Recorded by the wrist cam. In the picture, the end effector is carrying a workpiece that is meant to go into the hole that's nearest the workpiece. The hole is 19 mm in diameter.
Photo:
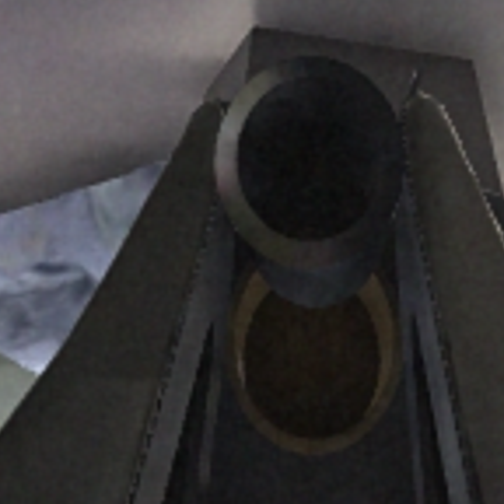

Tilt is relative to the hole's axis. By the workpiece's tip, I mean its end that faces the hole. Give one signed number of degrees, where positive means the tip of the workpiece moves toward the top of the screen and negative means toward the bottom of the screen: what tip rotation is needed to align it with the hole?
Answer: -3

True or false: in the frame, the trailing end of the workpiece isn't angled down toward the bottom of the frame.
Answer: False

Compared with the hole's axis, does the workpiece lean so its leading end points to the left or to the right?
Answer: right

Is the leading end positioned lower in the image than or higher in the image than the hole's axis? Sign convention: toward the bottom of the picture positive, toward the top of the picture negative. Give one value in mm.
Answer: -11.3
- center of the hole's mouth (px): (314, 332)
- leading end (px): (316, 220)
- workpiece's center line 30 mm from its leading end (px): (311, 166)

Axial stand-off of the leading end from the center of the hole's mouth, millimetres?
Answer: Unclear from nearly end-on: probably 0 to 12 mm. A side view would help.
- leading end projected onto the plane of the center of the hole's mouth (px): (316, 223)
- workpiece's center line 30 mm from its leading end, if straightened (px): (321, 148)
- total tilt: 4°
